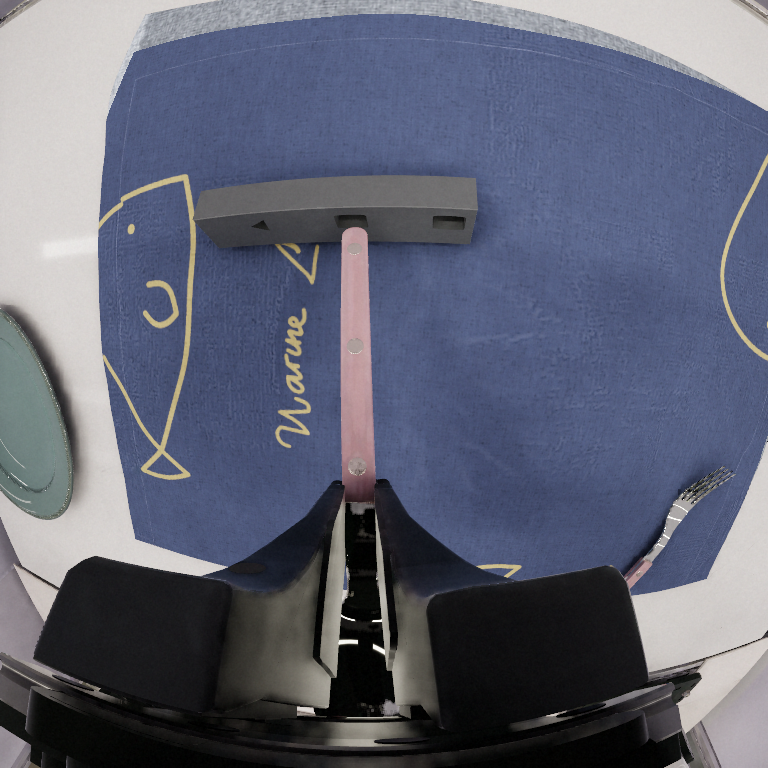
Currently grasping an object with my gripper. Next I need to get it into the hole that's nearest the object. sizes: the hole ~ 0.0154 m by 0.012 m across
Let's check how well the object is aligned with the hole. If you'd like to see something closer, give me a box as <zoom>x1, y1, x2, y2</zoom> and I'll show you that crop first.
<zoom>300, 150, 430, 280</zoom>
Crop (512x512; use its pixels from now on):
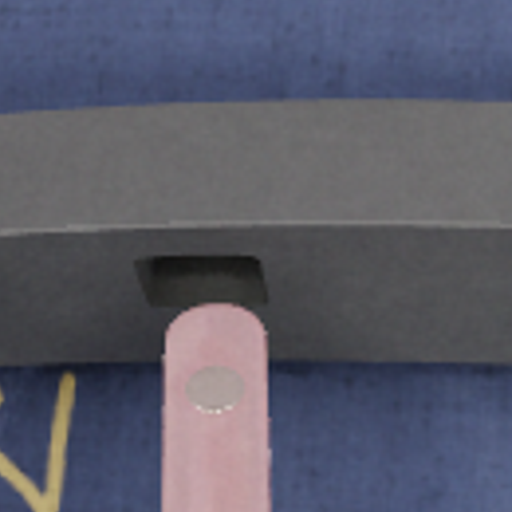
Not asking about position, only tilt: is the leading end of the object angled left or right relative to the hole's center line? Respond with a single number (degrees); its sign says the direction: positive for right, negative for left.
-4
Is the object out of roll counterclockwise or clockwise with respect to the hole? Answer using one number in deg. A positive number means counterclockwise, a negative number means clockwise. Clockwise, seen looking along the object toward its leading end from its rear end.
-6
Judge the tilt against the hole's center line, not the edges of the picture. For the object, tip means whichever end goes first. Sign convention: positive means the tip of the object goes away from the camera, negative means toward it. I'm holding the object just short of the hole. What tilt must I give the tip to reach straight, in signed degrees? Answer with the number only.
-9
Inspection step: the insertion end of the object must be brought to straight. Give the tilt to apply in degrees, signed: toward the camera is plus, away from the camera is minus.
9°
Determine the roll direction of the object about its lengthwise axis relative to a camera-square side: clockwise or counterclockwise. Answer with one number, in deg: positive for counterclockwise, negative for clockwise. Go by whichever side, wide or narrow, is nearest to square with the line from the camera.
+3
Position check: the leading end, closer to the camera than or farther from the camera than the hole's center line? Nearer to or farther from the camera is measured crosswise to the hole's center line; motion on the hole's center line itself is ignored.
Closer
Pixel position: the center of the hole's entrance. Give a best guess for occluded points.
[202, 281]
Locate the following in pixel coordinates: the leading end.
[216, 321]
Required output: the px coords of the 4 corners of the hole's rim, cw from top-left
[130, 256], [258, 254], [270, 306], [149, 308]
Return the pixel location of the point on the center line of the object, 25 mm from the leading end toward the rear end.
[216, 497]
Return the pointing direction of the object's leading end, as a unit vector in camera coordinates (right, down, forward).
[-0.04, -0.95, 0.31]
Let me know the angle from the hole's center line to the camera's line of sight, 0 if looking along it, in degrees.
57°
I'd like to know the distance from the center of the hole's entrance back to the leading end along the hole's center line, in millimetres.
9.4 mm
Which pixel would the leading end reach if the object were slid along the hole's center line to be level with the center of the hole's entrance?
[223, 255]
